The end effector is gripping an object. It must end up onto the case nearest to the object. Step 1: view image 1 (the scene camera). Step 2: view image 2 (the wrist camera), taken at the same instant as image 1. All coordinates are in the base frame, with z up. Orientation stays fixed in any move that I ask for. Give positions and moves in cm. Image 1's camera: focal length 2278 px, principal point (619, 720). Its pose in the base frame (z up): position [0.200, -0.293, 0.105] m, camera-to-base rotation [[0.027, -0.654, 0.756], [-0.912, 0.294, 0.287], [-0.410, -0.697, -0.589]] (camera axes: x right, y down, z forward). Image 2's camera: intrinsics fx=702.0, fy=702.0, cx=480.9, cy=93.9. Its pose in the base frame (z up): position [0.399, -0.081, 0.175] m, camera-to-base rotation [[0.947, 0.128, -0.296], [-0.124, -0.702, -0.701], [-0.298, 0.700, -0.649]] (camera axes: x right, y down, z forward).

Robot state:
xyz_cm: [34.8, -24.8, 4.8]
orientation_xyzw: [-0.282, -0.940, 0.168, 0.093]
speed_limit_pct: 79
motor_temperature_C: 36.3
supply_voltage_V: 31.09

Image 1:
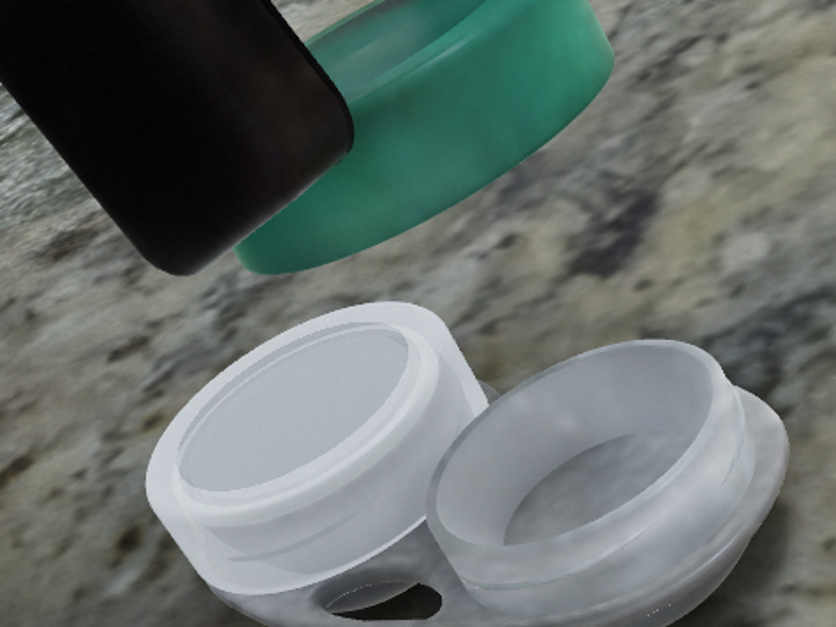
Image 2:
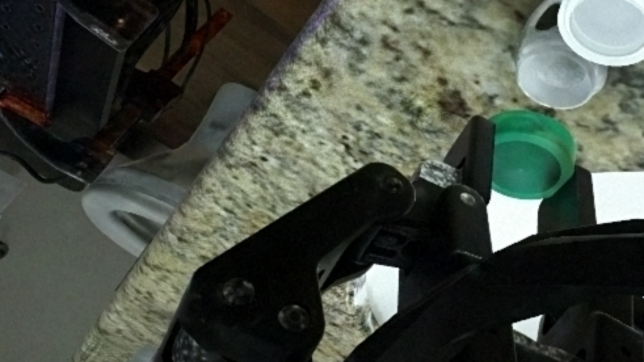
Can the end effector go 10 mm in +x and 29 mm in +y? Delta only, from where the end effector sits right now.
[1.0, 2.9, 0.0]

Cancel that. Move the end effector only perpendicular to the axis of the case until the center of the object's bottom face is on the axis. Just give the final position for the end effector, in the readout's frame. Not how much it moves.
[35.1, -24.6, 4.8]
